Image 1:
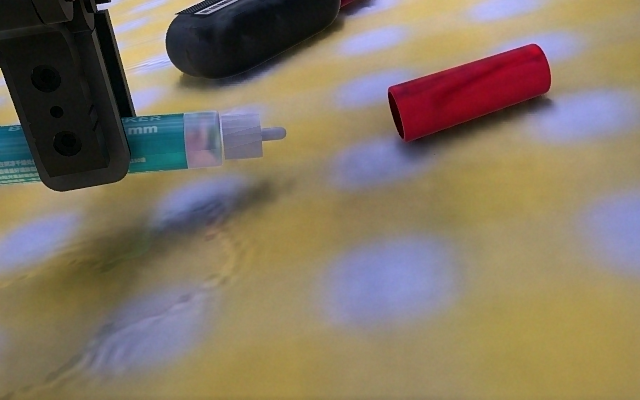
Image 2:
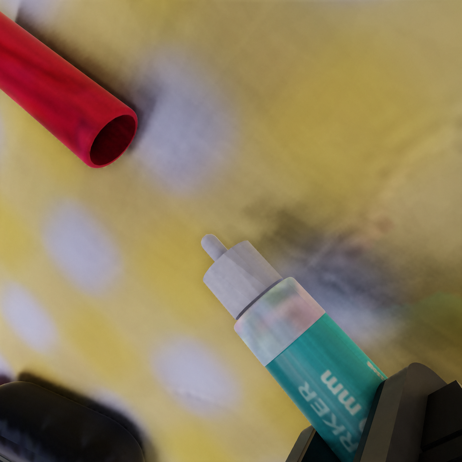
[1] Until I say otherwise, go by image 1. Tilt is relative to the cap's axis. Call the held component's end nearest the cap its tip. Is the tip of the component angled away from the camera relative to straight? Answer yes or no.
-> yes
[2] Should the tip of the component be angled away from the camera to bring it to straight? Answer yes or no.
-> no
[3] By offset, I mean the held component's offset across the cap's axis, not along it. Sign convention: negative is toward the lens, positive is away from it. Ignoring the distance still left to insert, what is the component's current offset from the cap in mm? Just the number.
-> -1
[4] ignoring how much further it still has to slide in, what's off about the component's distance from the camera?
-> it's too close
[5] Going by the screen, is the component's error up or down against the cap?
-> The error is up on the screen.
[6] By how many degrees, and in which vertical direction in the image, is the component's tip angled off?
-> 13° down
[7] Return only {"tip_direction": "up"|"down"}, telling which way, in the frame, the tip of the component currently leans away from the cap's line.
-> {"tip_direction": "down"}
